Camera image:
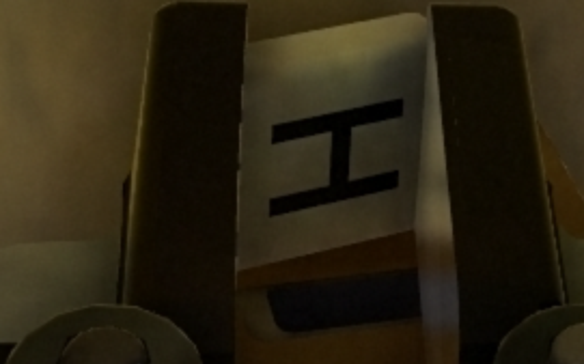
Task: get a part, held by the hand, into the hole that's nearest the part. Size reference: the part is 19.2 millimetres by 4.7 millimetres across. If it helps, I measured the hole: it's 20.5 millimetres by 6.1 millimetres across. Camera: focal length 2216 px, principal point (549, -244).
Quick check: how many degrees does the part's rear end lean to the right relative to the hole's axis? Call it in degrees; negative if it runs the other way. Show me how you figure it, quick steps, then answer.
Leading end at (318, 238)
10 mm back along its center line: (323, 138)
If it were straight, that would be at (323, 134)
The difference has a component of 0.8 px to the right
At about 12.41 px/mm, that's 0.8 / 12.41 = 0.1 mm
Its rear end leans asin(0.1 / 10) = 1° that way, so its leading end points to the left
So: 1

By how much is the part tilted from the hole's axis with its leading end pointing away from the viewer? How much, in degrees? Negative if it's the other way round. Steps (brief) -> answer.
If it were straight, the part would be seen about 56° from end-on
It's seen about 52° from end-on
Its rear end leans 56 - 52 = 4° toward the viewer, so its leading end points away from the viewer
So: 4

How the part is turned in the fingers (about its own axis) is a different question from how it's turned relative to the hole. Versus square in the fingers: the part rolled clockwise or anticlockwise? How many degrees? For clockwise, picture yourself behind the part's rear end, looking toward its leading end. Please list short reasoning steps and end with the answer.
Across its leading end, its midline runs from (208, 264) to (424, 213)
Square in the fingers, that would run from (202, 238) to (433, 239)
So it's rolled about 21° anticlockwise
So: 21° anticlockwise

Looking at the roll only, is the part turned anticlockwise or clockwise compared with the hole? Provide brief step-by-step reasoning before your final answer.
Across its leading end, its midline runs from (208, 264) to (424, 213)
Matched to the hole, that would run from (203, 252) to (430, 225)
So it's rolled about 10° anticlockwise
So: anticlockwise
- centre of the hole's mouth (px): (392, 297)
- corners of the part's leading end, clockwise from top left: (199, 247), (413, 197), (435, 230), (218, 282)
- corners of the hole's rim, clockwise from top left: (264, 290), (500, 262), (520, 304), (278, 334)
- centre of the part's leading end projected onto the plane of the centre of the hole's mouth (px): (316, 294)
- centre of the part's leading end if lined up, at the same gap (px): (396, 242)
